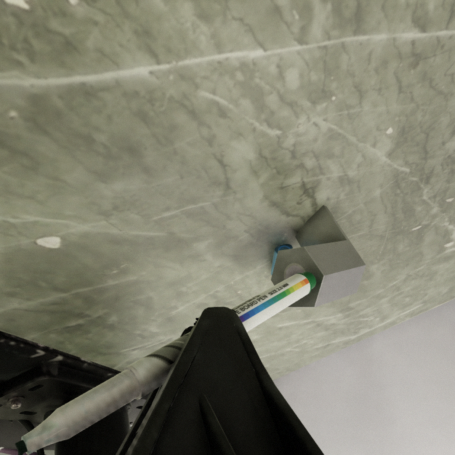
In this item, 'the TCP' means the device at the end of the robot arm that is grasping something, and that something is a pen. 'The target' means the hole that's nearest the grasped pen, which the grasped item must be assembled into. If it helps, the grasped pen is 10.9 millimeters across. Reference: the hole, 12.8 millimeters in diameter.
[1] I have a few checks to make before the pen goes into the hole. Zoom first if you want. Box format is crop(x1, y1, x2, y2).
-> crop(250, 210, 380, 340)
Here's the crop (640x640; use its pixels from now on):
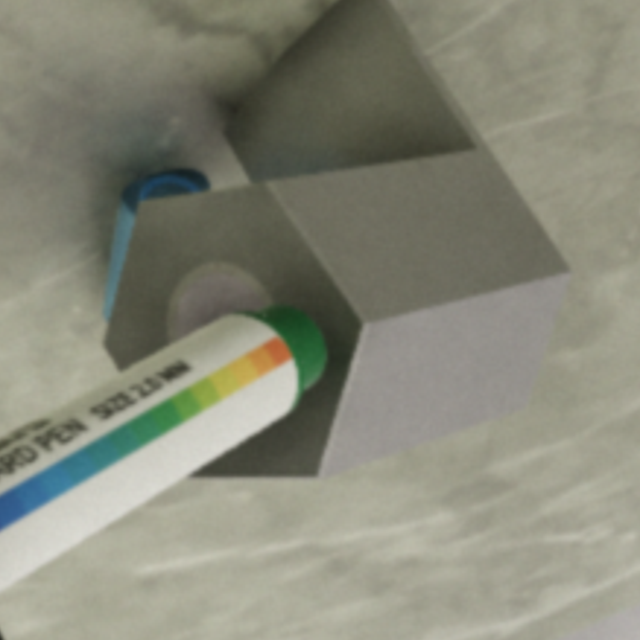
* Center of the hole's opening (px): (224, 335)
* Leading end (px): (288, 344)
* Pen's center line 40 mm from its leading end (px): (39, 489)
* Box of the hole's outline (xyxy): [175, 274, 275, 396]
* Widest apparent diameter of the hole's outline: 125 px
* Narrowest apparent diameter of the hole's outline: 96 px
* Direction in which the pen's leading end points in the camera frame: [0.68, -0.20, 0.70]
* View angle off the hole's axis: 39.1°
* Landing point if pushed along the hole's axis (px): (300, 342)

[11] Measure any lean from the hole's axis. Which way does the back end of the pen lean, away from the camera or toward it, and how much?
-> Toward the camera, 1.5 degrees.

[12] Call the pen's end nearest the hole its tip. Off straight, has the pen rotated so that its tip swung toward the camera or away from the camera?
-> Away from the camera

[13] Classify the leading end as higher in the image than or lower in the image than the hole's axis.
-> Lower

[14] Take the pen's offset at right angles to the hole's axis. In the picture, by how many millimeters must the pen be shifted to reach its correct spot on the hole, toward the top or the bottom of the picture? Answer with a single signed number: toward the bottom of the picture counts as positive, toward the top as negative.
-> -3 mm

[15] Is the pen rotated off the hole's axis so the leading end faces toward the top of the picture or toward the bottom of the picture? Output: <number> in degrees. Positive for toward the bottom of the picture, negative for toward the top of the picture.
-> -9.3

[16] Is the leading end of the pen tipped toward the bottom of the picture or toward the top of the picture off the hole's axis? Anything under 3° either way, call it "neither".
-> Up

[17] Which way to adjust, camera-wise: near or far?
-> Far.
